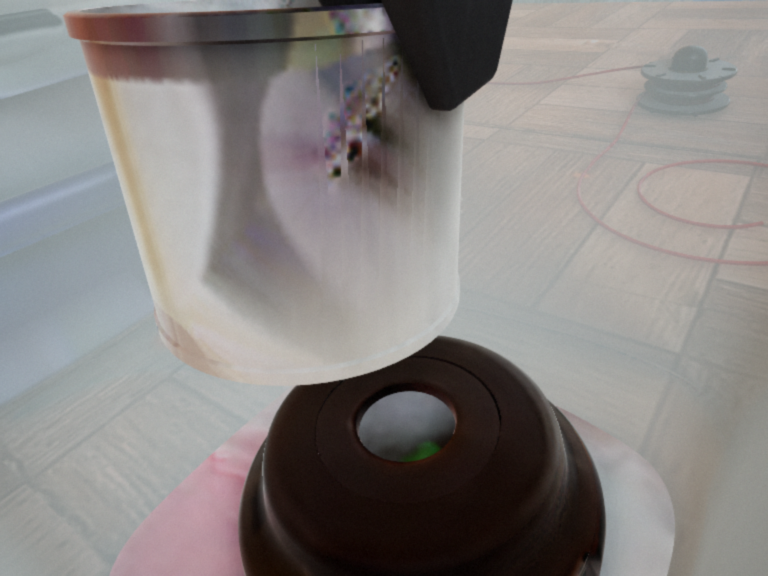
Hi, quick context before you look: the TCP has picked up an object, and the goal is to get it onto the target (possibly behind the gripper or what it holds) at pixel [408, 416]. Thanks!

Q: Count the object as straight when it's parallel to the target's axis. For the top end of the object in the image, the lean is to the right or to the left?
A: right
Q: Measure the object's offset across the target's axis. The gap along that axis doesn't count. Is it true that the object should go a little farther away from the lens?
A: No
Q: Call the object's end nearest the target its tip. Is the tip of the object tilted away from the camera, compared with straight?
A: No
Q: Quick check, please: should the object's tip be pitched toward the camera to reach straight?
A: No
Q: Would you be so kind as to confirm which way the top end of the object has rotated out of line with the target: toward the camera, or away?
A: Away
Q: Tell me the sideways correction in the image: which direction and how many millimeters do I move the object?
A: Right, 15.6 mm
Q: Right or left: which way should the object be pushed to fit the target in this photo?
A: It should be pushed to the right.
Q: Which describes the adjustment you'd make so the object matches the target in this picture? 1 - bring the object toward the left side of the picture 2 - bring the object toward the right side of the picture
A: 2
